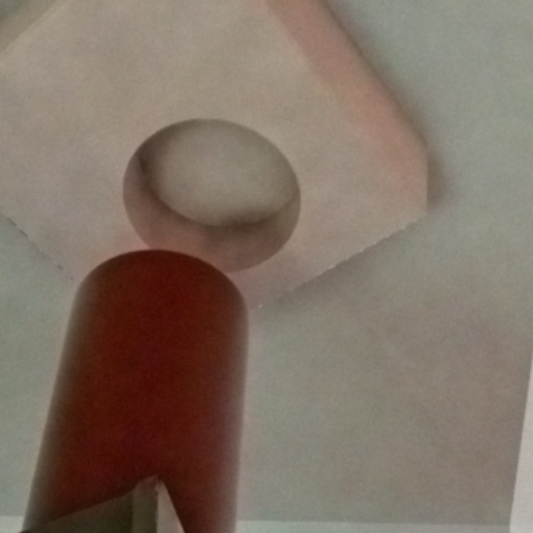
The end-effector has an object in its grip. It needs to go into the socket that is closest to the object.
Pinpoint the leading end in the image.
(161, 319)
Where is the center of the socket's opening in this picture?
(210, 201)
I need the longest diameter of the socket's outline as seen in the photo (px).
179 px
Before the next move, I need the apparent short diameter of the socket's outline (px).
152 px
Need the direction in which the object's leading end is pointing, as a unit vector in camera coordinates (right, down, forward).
[0.11, -0.80, 0.59]
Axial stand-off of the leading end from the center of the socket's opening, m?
0.0221 m
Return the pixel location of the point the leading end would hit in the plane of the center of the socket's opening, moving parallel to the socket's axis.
(183, 230)
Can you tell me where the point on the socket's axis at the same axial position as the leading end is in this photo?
(190, 290)
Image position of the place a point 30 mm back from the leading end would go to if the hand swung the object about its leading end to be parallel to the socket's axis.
(124, 468)
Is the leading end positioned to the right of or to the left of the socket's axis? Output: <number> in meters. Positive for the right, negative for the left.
-0.0033
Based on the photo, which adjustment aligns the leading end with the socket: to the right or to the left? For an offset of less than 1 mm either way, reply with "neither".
right
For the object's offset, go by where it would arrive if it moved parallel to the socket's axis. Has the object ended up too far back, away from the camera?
Yes
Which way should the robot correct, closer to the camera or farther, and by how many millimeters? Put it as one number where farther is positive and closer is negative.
-6.7 mm
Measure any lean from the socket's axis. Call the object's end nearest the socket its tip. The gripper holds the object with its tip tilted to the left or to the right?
The tip is tilted to the left.
